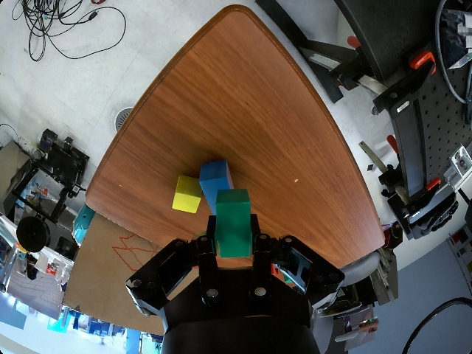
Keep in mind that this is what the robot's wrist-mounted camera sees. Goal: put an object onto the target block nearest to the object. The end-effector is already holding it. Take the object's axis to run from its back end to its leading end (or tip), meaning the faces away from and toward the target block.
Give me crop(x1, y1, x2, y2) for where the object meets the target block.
crop(150, 120, 270, 240)
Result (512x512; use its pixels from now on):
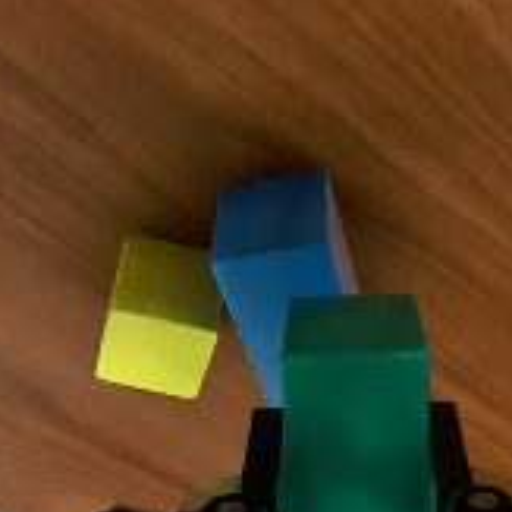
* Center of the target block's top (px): (297, 338)
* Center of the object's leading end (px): (355, 411)
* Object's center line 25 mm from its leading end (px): (357, 470)
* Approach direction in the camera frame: [-0.04, -0.66, 0.75]
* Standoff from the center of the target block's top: 23.6 mm
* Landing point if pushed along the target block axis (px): (352, 337)
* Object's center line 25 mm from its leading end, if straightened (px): (359, 501)
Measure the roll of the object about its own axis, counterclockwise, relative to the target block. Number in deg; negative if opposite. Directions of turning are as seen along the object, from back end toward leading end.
-10
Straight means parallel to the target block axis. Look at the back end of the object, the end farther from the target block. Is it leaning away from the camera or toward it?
Toward it
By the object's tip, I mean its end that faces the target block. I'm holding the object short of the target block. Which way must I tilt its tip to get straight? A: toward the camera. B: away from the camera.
A
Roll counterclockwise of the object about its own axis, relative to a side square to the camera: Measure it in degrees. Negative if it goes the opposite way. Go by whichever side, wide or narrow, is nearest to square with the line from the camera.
0
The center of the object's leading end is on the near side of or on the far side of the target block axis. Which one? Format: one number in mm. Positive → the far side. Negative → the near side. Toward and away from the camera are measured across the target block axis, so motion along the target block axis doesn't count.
-0.4
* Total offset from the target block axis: 13.9 mm
